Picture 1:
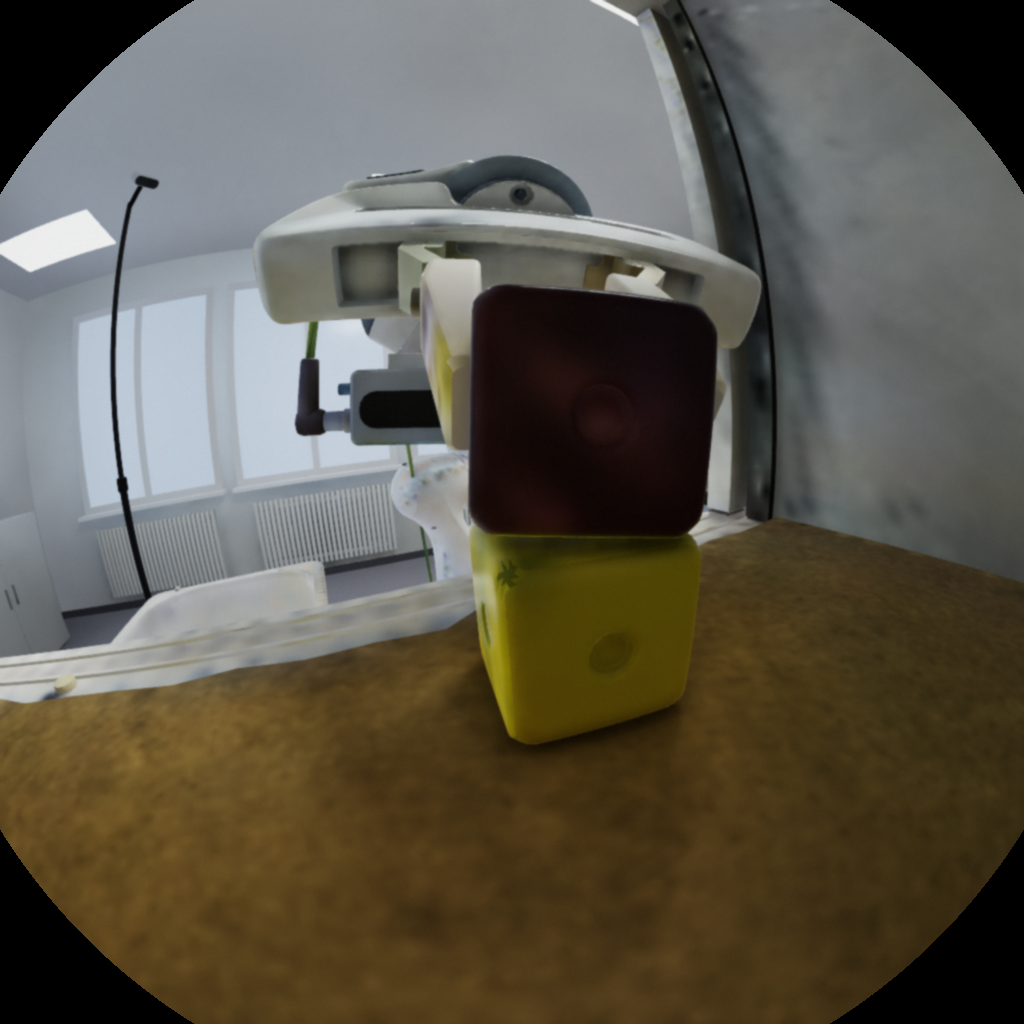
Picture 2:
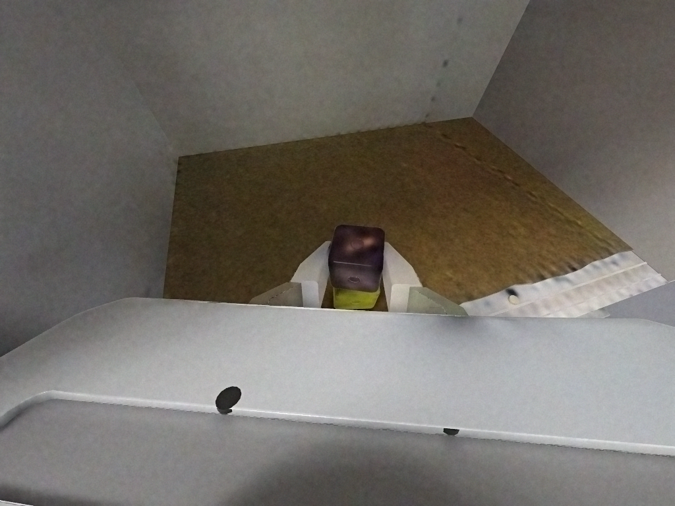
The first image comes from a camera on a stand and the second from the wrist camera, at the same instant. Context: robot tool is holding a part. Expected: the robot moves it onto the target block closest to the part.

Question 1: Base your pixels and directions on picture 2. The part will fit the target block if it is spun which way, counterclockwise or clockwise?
counterclockwise
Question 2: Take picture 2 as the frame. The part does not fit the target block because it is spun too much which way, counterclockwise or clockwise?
clockwise
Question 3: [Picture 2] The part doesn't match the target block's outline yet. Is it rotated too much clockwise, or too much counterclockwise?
It's rotated too much clockwise.
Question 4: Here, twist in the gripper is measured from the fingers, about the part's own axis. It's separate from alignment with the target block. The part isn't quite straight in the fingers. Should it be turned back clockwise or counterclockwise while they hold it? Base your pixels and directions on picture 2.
It should be turned back counterclockwise, 5 degrees.
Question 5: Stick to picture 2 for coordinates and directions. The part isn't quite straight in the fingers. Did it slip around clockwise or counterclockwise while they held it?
It slipped around clockwise, 5 degrees.
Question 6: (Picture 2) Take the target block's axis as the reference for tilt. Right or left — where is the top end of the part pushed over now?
It is pushed over to the left.
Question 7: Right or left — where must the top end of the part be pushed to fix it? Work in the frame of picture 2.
It must be pushed to the right.
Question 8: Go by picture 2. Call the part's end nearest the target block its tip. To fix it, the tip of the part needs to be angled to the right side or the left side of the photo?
It needs to be angled to the left side.
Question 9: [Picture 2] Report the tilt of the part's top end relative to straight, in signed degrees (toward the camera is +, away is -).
-2°
